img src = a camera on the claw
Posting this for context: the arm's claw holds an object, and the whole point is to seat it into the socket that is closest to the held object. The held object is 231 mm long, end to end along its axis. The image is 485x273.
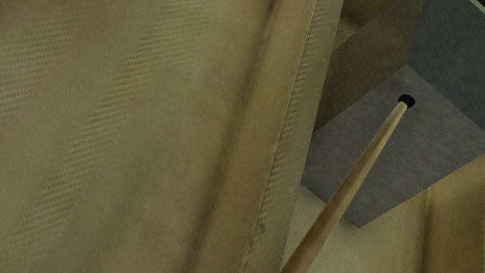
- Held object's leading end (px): [402, 105]
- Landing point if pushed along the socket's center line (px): [409, 83]
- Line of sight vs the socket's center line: 41 degrees
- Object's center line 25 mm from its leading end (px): [366, 160]

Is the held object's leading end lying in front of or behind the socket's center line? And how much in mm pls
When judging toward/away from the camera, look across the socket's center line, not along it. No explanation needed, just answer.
7 mm in front

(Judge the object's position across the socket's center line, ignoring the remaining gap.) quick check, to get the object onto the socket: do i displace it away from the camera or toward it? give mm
away from the camera, 7 mm
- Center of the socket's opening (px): [406, 101]

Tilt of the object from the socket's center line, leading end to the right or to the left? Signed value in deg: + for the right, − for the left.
12

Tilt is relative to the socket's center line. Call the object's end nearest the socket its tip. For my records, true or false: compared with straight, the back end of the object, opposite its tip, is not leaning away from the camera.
False

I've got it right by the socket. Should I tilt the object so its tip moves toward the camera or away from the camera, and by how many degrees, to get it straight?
Tip away from the camera, 4°
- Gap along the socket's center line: 11 mm
